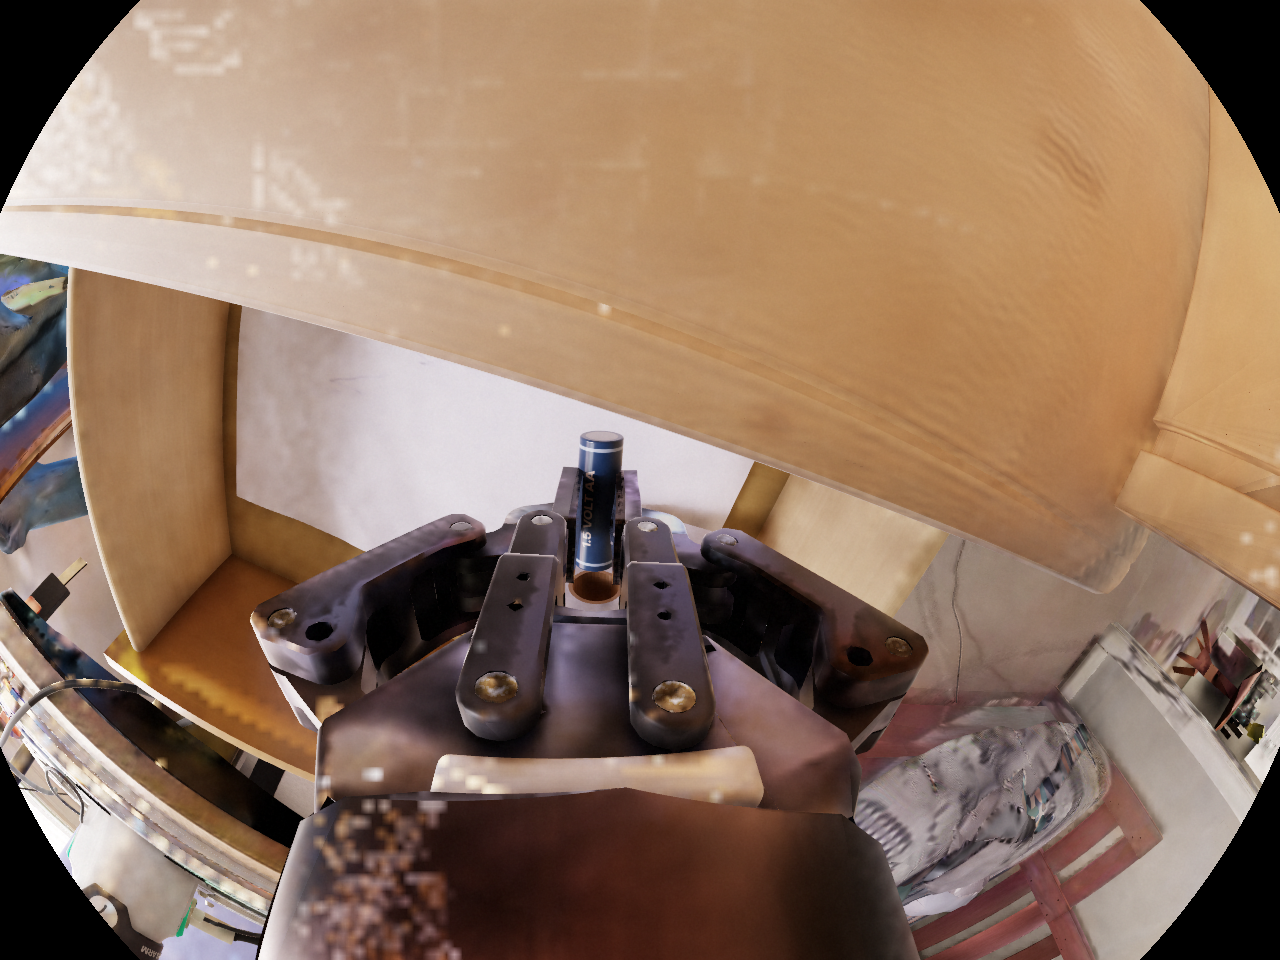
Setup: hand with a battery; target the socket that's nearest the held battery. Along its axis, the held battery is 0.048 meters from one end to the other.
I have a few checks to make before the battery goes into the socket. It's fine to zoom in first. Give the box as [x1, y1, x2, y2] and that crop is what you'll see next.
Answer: [480, 410, 720, 650]
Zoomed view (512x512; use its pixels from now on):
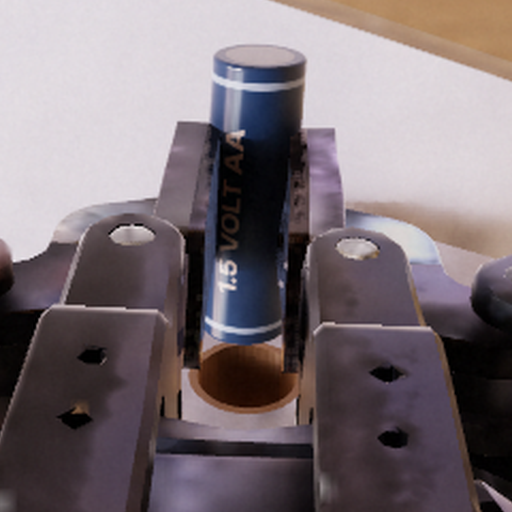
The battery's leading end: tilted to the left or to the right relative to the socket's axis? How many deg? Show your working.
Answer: Leading end at (242, 329)
30 mm back along its center line: (250, 164)
If it were straight, that would be at (245, 169)
The difference has a component of 5.3 px to the right
At about 6.45 px/mm, that's 5.3 / 6.45 = 0.8 mm
Its back end leans asin(0.8 / 30) = 2° that way, so its leading end points to the left
=> Left, 2°
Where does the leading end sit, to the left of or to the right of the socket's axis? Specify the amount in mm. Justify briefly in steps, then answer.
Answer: Leading end at (242, 329), socket at (247, 375)
Gap along the axis ≈ 8.3 mm
Pushed straight in, it lands at (241, 368)
Its miss has a component of 5.1 px to the left
Scale that way ≈ 5.82 px/mm
Offset = 5.1 / 5.82 = 0.9 mm
=> Left, 0.9 mm
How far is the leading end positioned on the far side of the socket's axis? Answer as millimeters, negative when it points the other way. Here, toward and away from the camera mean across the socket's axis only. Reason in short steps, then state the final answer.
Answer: Leading end at (242, 329), socket at (247, 375)
Gap along the axis ≈ 8.3 mm
Pushed straight in, it lands at (241, 368)
Its miss has a component of 6.8 px further from the camera
Scale that way ≈ 3.51 px/mm
Offset = 6.8 / 3.51 = 1.9 mm
=> 1.9
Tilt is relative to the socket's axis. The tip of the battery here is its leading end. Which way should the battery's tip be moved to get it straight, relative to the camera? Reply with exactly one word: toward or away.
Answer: away
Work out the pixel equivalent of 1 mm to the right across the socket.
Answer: 5.8
